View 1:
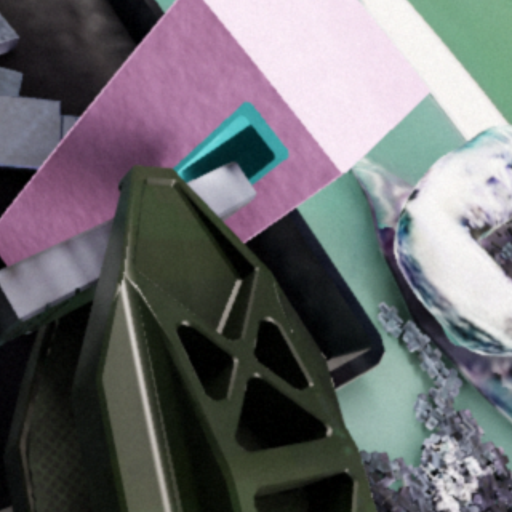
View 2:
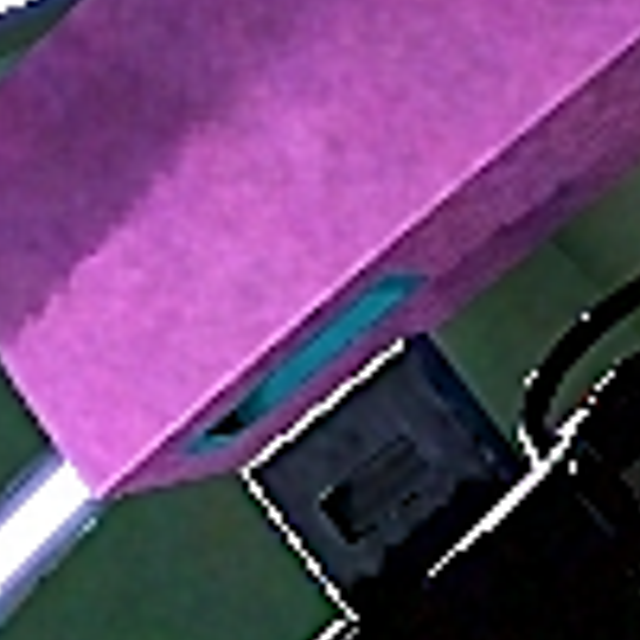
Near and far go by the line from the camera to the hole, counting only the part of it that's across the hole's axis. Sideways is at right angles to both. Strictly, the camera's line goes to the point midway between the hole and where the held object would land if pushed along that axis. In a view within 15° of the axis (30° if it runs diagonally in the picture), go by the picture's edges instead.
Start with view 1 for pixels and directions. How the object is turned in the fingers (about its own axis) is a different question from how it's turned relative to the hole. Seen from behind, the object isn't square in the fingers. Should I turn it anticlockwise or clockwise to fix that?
anticlockwise

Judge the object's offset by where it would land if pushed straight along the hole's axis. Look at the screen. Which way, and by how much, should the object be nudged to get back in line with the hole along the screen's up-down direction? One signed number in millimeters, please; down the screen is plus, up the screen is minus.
-3.8 mm

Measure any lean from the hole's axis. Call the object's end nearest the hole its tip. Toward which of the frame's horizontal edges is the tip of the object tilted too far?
Toward the bottom edge

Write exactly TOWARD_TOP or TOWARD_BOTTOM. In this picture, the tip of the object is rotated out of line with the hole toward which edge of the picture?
TOWARD_BOTTOM

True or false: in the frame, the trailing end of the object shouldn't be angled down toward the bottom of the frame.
False
